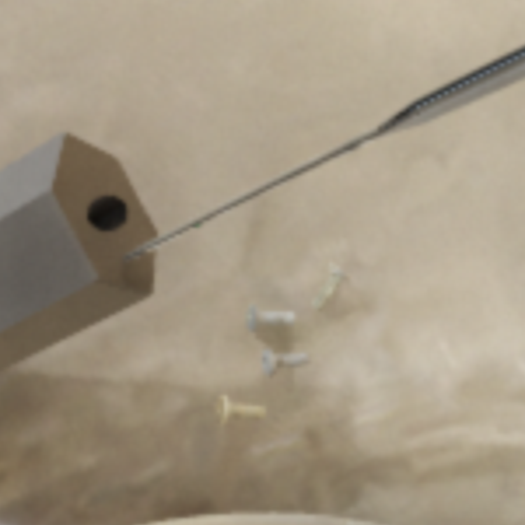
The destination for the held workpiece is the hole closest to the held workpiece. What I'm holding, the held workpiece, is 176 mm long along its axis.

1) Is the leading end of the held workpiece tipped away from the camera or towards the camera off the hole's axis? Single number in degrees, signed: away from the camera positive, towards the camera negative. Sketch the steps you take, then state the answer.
If it were straight, the held workpiece would be seen about 62° from end-on
It's seen about 62° from end-on
Its rear end leans 62 - 62 = 0°
=> 0
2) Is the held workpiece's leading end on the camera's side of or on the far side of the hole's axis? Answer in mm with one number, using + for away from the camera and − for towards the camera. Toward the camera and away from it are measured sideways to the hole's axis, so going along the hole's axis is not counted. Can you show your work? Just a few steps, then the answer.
Leading end at (126, 258), hole at (108, 212)
Gap along the axis ≈ 0.5 mm
Pushed straight in, it lands at (122, 260)
Its miss has a component of 9.7 px towards the camera
Scale that way ≈ 4.62 px/mm
Offset = 9.7 / 4.62 = 2.1 mm
=> -2.1
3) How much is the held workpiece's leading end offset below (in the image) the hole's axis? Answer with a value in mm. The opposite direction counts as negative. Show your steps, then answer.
Leading end at (126, 258), hole at (108, 212)
Gap along the axis ≈ 0.5 mm
Pushed straight in, it lands at (122, 260)
Its miss has a component of 48.1 px down in the image
Scale that way ≈ 10.03 px/mm
Offset = 48.1 / 10.03 = 4.8 mm
=> 4.8
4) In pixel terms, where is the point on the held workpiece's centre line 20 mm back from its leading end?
(298, 170)
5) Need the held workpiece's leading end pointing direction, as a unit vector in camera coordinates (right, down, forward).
[-0.90, 0.42, 0.14]
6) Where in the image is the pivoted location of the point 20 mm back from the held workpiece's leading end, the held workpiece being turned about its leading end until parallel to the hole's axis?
(298, 169)
